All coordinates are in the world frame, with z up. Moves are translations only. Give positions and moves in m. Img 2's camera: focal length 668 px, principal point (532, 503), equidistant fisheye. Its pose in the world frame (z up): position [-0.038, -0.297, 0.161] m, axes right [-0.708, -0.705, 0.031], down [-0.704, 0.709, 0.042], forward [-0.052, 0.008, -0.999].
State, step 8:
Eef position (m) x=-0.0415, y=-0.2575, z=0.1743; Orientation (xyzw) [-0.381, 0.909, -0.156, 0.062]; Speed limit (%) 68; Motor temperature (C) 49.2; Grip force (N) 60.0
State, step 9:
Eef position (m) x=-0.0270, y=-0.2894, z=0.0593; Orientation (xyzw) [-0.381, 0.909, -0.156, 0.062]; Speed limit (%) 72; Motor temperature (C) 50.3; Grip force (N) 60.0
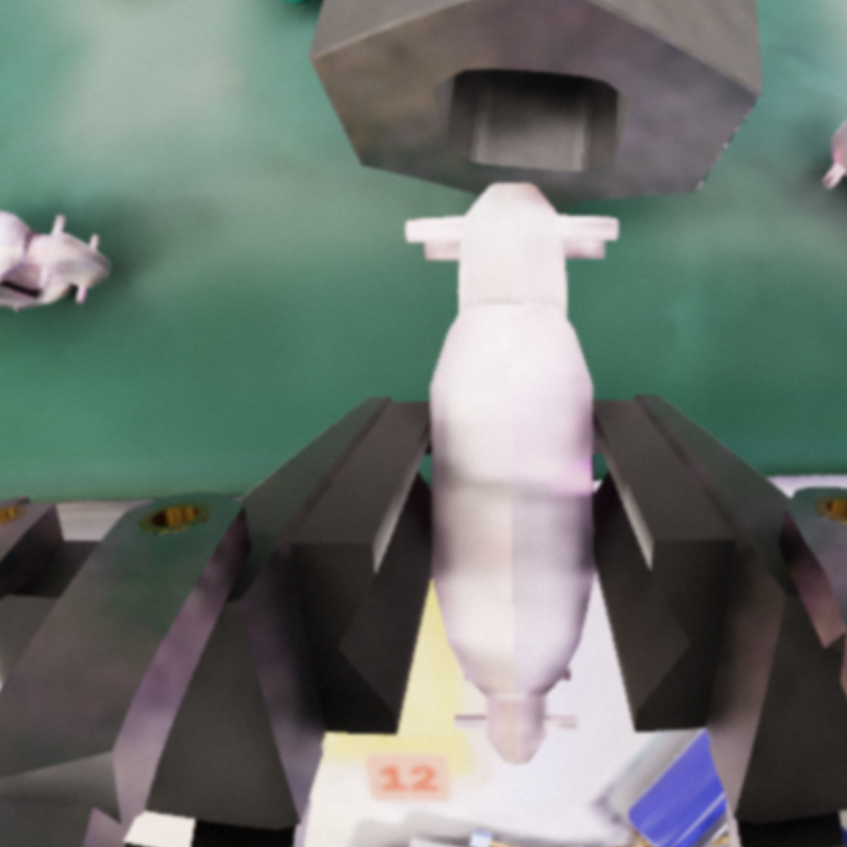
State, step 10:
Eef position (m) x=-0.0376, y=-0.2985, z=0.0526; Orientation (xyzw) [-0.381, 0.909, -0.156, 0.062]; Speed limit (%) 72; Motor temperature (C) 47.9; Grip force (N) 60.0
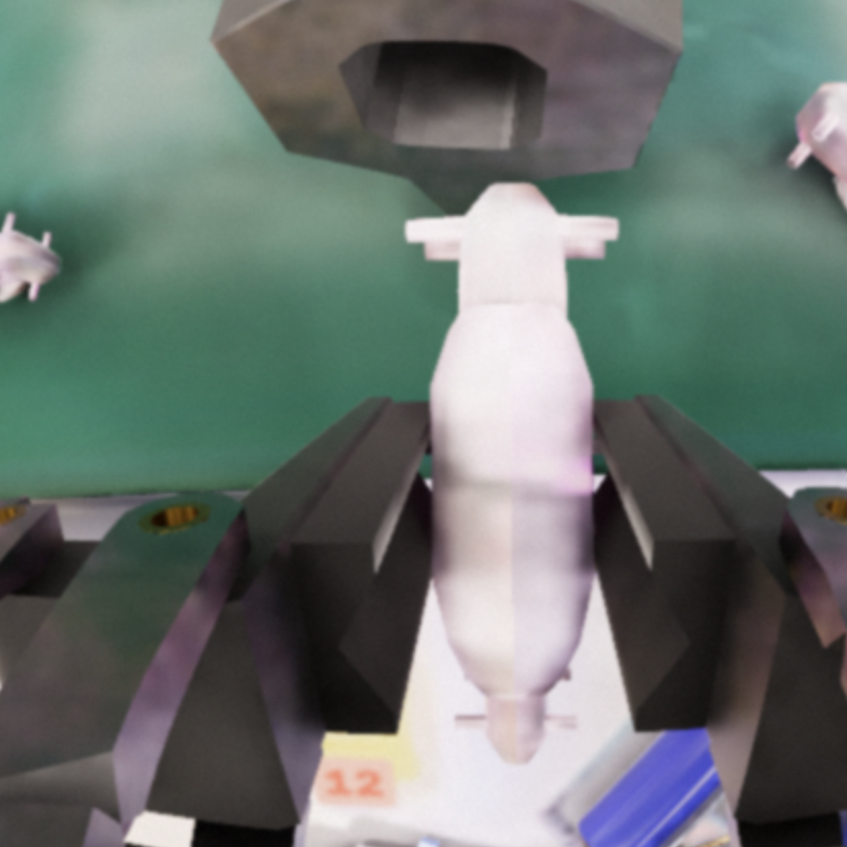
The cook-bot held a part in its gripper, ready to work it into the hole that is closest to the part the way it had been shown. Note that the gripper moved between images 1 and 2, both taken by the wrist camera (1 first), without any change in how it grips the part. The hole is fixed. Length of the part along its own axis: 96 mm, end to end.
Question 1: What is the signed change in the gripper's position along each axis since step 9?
x=-0.0106, y=-0.0091, z=-0.0067
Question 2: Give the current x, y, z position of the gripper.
x=-0.0376, y=-0.2985, z=0.0526
